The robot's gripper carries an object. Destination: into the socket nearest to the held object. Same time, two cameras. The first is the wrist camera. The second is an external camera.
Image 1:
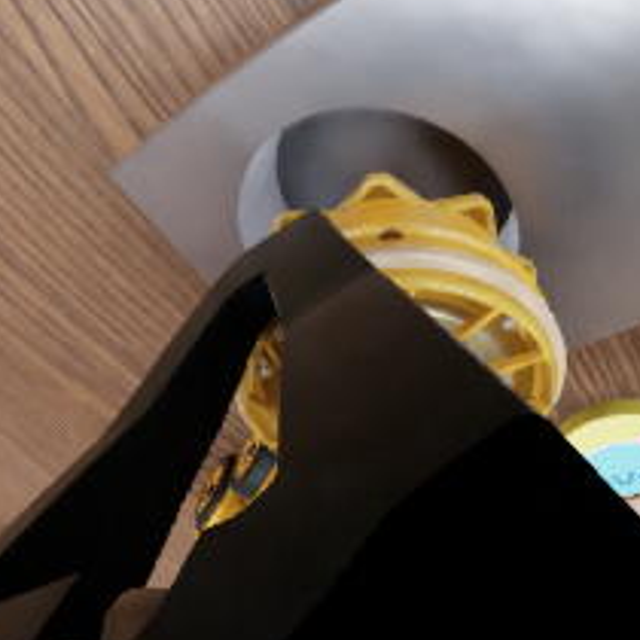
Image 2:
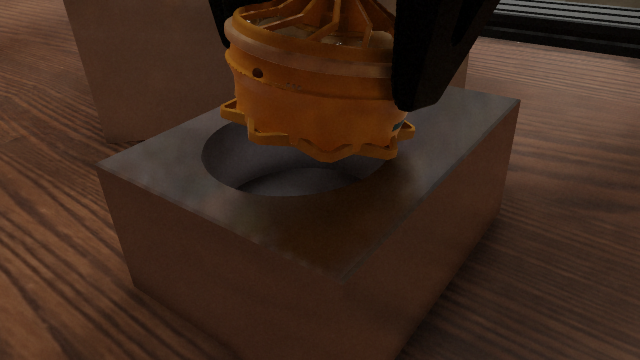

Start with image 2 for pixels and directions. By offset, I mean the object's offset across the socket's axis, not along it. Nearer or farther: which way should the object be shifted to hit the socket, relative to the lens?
Farther
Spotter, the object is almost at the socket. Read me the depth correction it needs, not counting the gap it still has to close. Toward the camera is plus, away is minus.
-3.9 mm
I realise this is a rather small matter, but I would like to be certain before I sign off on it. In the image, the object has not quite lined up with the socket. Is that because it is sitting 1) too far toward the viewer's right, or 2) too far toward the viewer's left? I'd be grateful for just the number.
1
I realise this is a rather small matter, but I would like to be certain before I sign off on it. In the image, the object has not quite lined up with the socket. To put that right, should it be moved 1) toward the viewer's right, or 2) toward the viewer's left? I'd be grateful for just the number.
2
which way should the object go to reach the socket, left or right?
left
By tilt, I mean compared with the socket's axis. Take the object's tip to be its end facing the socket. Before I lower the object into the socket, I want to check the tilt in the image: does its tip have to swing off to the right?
Yes
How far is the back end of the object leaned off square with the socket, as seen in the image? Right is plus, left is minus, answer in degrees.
11°
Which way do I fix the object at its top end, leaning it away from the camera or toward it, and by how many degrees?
Toward the camera, 2°
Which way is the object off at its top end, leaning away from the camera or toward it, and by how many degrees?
Away from the camera, 2°
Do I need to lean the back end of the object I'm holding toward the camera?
Yes.
